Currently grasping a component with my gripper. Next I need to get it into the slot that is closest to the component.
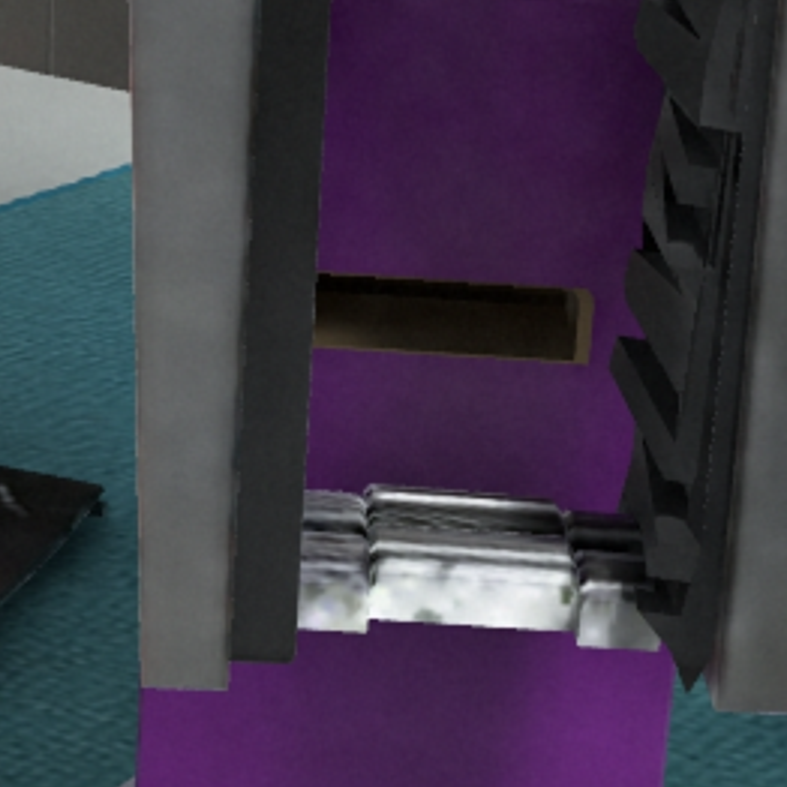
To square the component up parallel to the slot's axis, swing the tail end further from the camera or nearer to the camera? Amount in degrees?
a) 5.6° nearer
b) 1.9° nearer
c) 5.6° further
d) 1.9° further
c
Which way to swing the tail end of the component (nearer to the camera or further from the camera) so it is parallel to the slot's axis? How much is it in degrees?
Further, 5.6°
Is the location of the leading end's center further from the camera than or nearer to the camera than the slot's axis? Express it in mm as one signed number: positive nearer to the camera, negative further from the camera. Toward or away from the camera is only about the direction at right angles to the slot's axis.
-2.1
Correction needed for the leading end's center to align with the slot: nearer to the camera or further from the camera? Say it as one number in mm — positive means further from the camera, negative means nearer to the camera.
-2.1
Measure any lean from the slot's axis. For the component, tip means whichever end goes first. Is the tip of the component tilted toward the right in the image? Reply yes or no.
no
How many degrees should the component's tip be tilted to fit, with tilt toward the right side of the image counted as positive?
1.6°
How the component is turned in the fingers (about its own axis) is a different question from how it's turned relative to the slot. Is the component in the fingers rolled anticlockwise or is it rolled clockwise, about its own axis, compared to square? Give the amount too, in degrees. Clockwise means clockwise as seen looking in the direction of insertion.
Clockwise, 1.4°
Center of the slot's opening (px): [414, 315]
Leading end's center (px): [457, 510]
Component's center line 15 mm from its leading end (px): [472, 605]
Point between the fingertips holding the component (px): [463, 605]
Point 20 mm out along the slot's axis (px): [418, 444]
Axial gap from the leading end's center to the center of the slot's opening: 24.0 mm
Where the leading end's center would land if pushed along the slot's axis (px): [448, 348]
